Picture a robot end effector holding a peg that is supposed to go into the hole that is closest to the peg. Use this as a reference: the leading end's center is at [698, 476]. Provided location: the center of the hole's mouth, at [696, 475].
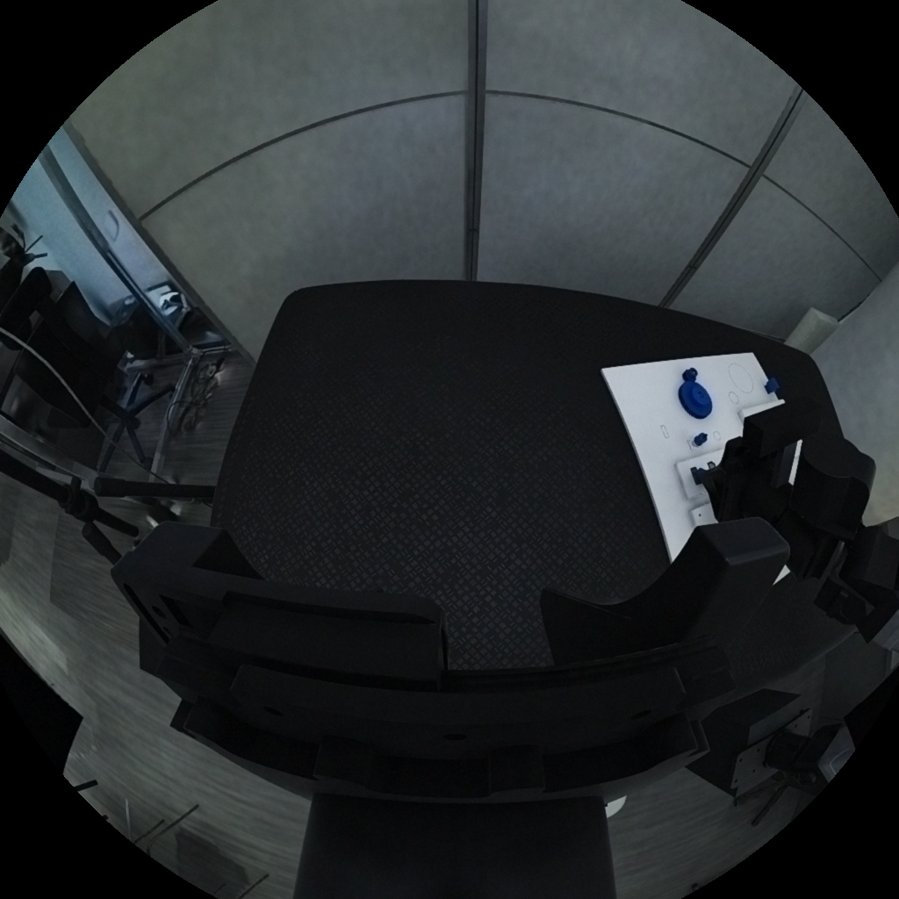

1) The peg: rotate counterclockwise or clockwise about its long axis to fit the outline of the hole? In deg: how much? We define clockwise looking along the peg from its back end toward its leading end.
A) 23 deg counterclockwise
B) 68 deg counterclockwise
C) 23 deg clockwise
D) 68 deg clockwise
C
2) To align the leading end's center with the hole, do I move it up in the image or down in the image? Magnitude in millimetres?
Up, 2 mm
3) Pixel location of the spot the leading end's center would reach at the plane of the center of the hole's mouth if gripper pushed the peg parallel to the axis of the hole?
[696, 477]
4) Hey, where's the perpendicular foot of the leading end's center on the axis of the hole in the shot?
[697, 475]
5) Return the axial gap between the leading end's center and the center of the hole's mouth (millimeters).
3 mm
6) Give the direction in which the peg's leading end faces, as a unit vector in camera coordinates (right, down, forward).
[0.18, 0.10, 0.98]
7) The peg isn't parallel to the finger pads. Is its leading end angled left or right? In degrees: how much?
Can't tell exactly from this view: probably between 26 deg left and 45 deg right. I'd look again from closer, or from another side.
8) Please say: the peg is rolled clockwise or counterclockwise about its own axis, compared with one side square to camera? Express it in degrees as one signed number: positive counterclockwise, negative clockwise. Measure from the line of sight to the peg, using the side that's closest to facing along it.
35
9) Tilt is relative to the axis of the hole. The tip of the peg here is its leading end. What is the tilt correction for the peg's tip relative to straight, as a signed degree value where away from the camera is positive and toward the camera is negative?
-15°
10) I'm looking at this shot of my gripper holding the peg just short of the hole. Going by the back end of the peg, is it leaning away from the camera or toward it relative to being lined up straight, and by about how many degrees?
Toward the camera, 15°
